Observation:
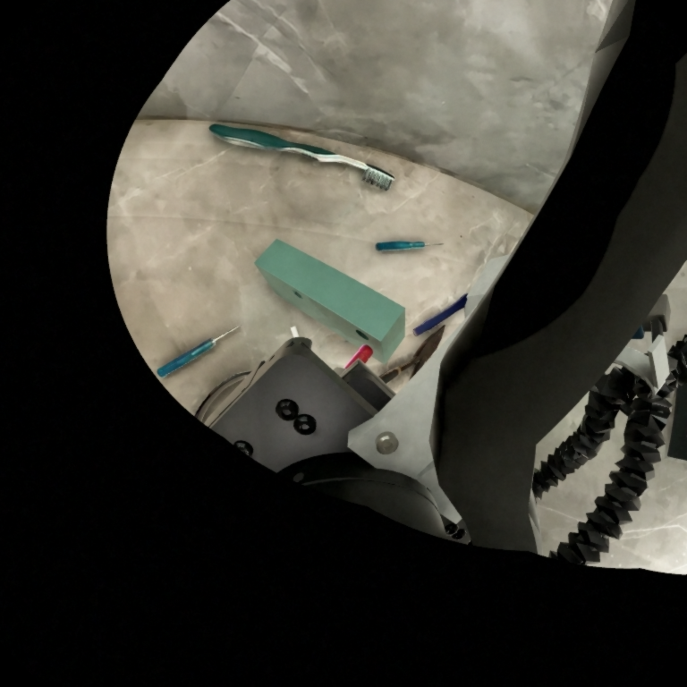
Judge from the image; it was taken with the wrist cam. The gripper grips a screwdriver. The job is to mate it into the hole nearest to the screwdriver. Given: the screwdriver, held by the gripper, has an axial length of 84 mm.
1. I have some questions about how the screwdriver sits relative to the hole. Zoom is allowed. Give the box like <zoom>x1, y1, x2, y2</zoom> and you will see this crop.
<zoom>330, 290, 430, 390</zoom>
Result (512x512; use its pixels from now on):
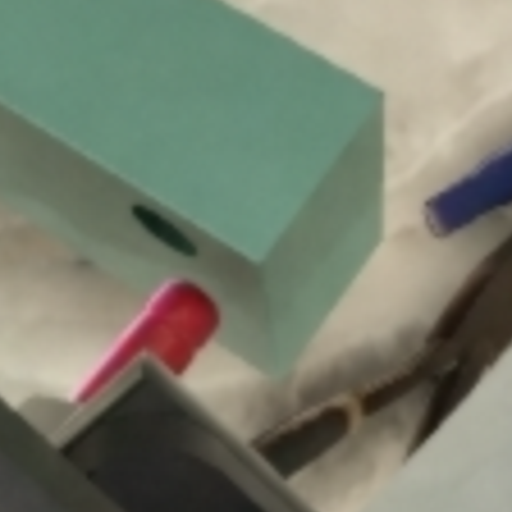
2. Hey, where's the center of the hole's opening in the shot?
x=163, y=230
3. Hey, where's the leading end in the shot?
x=203, y=291
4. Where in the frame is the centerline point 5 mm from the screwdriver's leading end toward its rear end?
x=176, y=323
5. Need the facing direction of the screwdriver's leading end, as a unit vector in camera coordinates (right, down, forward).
[0.63, -0.76, 0.12]
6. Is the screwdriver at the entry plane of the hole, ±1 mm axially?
No
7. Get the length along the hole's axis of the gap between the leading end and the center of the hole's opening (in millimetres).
3.5 mm
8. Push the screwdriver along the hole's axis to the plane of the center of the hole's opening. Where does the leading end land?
x=221, y=267
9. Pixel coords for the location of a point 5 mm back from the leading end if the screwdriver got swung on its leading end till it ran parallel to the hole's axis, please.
x=178, y=324
